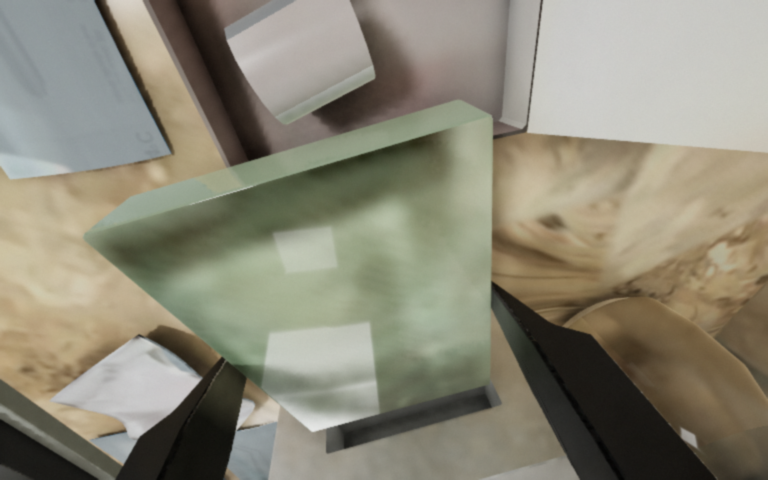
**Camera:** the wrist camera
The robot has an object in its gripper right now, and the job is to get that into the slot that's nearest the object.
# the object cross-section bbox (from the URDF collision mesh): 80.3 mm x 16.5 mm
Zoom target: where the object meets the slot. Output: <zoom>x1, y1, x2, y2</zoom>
<zoom>220, 50, 650, 480</zoom>
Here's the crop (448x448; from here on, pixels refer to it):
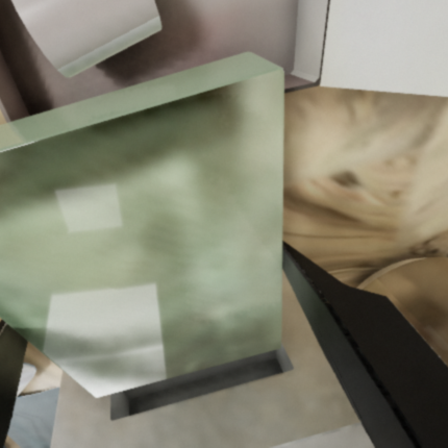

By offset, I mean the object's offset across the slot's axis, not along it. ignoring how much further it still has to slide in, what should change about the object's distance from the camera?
make it closer

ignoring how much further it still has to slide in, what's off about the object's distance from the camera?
it's too far

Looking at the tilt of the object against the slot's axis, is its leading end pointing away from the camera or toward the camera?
away

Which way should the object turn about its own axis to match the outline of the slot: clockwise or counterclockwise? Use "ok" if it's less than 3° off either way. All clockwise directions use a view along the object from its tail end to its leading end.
ok

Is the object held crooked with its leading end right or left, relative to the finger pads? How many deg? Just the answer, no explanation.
left, 0.2°

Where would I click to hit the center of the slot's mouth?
[197, 373]

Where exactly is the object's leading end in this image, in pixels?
[184, 353]

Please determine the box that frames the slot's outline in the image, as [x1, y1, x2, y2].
[110, 330, 294, 421]

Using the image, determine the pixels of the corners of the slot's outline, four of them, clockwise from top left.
[111, 376], [275, 330], [294, 369], [110, 421]

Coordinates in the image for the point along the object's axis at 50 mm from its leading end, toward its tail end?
[153, 289]

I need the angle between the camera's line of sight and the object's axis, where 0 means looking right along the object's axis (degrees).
24.8°

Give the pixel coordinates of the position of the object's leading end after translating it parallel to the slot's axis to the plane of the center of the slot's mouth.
[190, 368]

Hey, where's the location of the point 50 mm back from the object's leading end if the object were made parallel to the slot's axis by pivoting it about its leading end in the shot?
[154, 280]

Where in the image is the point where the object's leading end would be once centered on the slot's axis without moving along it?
[191, 358]
